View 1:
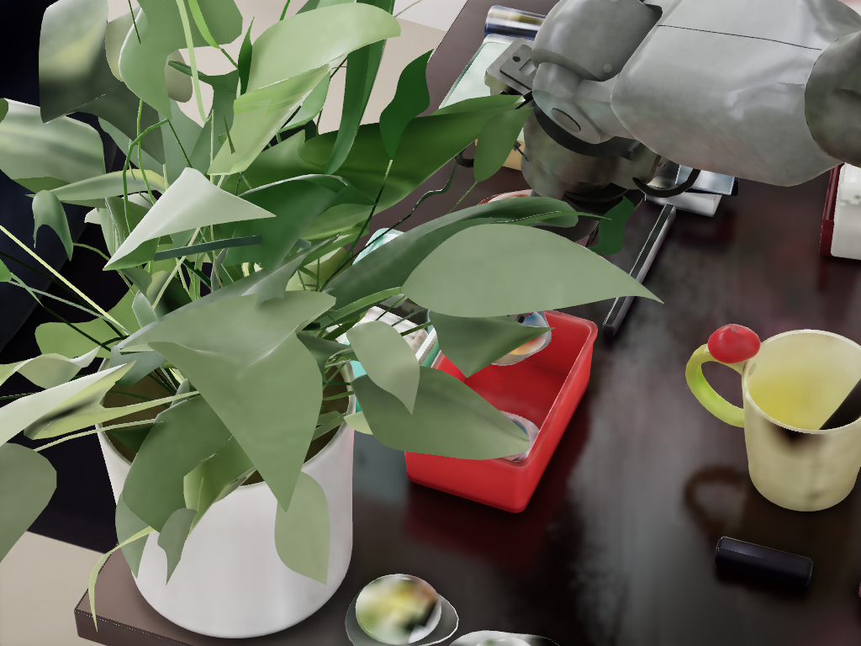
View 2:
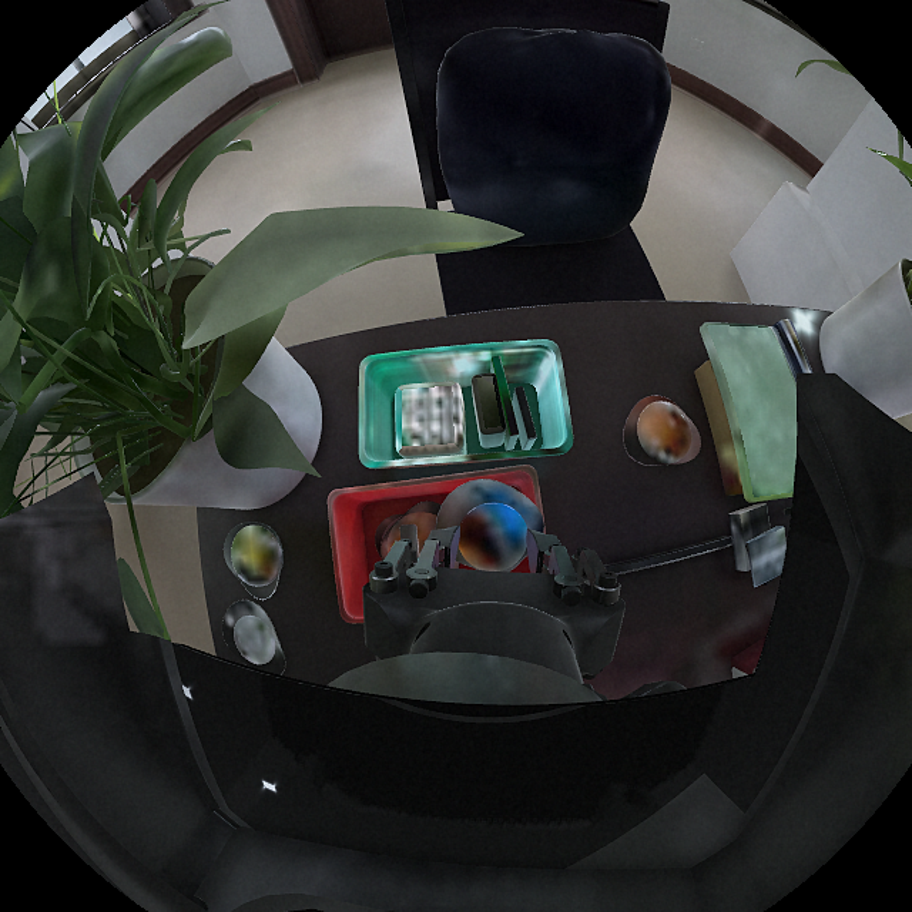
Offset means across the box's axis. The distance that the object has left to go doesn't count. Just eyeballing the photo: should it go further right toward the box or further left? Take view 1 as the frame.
It should go further left.
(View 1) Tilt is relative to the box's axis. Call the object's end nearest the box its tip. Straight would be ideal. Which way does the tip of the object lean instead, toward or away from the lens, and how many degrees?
Away from the lens, 5°
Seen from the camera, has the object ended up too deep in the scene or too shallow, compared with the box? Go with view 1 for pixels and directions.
Too deep
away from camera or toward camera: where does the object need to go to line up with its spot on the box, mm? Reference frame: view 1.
toward camera, 38.3 mm
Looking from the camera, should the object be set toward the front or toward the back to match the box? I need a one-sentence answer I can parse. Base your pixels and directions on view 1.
It should be set toward the front.
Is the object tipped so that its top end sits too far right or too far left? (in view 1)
right
